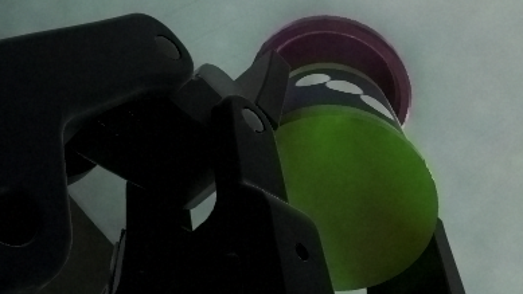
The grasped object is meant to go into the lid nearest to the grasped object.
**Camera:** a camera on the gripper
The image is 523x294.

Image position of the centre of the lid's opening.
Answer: (329, 96)
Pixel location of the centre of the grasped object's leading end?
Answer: (328, 116)
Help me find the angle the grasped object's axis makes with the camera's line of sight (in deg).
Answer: 25.2
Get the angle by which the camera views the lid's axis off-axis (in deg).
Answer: 23.6
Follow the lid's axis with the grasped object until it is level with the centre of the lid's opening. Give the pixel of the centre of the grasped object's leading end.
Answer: (329, 109)
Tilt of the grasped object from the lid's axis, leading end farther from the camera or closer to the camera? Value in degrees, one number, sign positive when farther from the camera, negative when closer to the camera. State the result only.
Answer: 0.6
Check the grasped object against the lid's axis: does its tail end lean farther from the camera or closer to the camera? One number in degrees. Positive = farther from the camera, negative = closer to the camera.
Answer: -0.6
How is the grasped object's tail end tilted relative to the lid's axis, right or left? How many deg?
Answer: 3.2° right
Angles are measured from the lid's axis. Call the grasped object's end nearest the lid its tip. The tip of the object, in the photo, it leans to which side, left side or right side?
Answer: left
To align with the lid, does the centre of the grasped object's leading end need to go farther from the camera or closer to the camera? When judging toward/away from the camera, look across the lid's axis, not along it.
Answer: Closer
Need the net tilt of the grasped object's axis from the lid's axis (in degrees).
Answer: 3.3
